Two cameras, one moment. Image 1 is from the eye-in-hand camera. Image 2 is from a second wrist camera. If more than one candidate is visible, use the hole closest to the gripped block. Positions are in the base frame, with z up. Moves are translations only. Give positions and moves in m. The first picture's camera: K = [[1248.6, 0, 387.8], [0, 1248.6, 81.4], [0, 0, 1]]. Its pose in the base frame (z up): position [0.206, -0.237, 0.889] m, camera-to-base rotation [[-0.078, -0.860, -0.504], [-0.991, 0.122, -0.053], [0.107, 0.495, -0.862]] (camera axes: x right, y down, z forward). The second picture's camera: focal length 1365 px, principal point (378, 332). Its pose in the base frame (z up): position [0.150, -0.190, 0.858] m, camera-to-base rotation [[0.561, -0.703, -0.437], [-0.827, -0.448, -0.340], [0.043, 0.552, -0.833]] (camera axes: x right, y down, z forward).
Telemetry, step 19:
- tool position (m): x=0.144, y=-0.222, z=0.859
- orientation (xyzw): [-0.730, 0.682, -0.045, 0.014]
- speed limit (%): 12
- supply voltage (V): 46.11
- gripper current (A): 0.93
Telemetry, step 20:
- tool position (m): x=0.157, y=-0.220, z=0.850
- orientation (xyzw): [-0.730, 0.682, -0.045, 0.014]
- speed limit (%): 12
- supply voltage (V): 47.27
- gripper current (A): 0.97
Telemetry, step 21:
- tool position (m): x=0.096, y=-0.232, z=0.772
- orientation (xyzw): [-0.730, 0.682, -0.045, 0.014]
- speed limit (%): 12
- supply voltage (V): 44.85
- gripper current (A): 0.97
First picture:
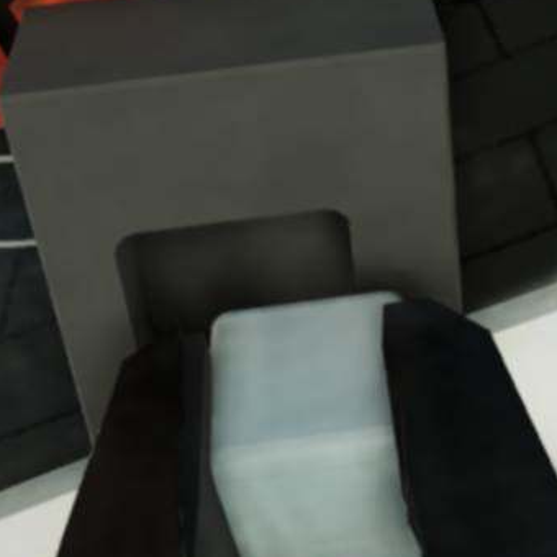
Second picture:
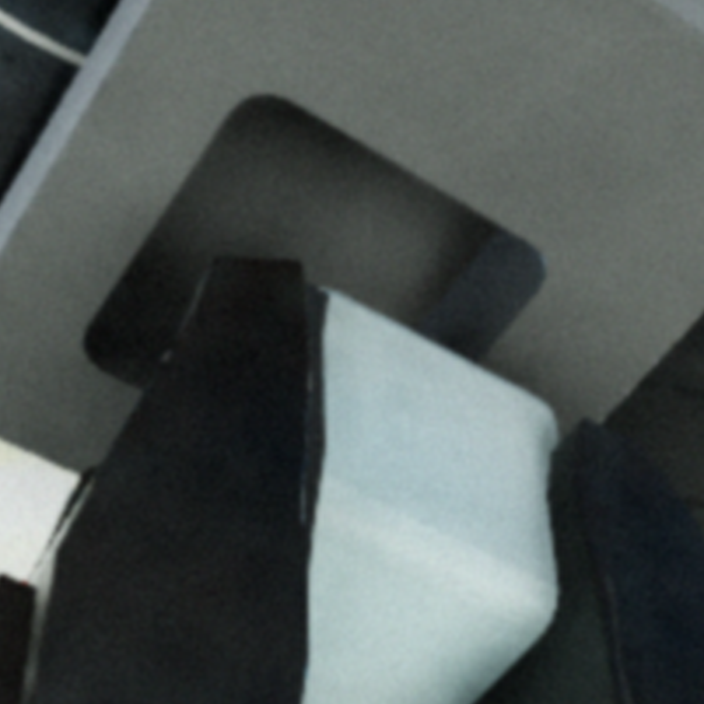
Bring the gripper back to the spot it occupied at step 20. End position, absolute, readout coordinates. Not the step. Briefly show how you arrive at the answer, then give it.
Now at x=0.096, y=-0.232, z=0.772
Move by x=0.061, y=0.012, z=0.078
x: 0.096 + 0.061 = 0.157
y: -0.232 + 0.012 = -0.220
z: 0.772 + 0.078 = 0.850
So: x=0.157, y=-0.220, z=0.850
